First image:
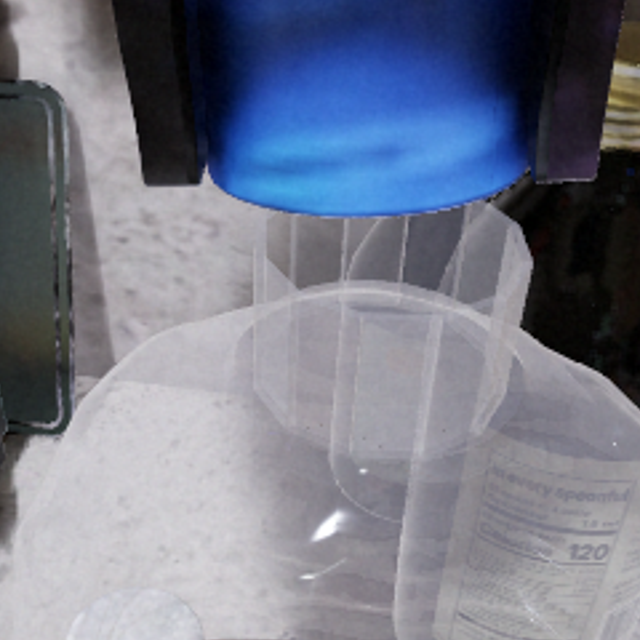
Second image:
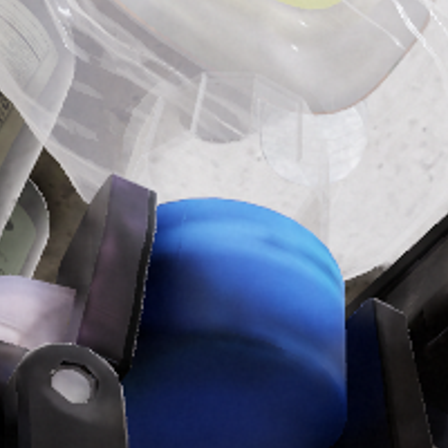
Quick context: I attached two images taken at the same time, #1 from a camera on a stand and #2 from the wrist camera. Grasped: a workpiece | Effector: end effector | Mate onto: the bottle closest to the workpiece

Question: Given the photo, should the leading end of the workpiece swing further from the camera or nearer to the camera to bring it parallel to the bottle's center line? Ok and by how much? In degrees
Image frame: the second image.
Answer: 11 deg further
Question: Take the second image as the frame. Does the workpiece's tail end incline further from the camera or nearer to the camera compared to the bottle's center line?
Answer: further
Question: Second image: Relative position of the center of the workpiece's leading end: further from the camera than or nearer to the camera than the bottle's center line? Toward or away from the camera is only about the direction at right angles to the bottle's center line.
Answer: further
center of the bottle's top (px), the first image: (390, 240)
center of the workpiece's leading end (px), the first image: (365, 165)
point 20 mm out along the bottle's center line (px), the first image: (405, 96)
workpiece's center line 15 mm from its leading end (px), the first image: (364, 50)
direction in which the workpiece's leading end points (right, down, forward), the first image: [0.07, 0.89, 0.45]
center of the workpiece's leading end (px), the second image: (219, 286)
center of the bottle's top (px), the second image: (224, 224)
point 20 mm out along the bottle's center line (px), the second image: (215, 297)
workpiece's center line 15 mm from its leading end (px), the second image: (210, 358)
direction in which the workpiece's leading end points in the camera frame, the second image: [0.05, -0.74, 0.67]
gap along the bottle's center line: 7.3 mm
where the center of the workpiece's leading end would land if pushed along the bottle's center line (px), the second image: (222, 261)
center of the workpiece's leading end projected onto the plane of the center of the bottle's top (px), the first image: (361, 213)
